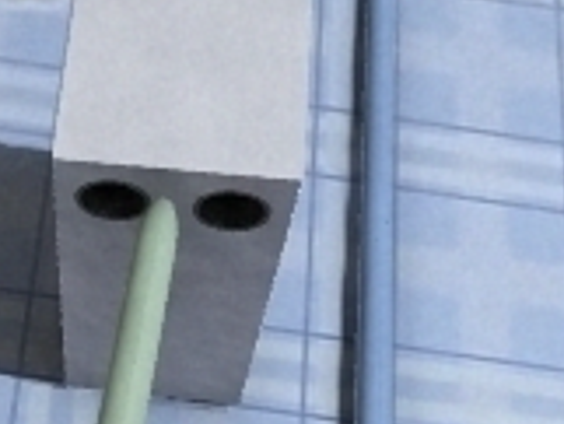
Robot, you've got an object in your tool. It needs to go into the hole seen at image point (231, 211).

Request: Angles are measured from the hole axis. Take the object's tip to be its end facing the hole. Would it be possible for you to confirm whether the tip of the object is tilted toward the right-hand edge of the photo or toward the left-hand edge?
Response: It is tilted toward the right-hand edge.

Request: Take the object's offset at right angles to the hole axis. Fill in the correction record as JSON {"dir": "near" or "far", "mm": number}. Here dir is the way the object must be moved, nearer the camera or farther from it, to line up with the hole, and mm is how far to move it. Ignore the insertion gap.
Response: {"dir": "far", "mm": 4.4}

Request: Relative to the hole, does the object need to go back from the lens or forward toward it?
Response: Back from the lens, 4.4 mm.

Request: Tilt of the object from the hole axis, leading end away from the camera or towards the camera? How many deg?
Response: 1.0° away
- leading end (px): (163, 198)
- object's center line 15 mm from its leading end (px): (144, 301)
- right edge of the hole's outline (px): (265, 214)
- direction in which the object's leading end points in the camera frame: [0.19, -0.89, 0.42]
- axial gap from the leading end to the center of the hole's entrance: 1.5 mm
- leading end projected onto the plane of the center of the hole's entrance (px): (164, 188)
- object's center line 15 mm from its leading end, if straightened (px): (153, 303)
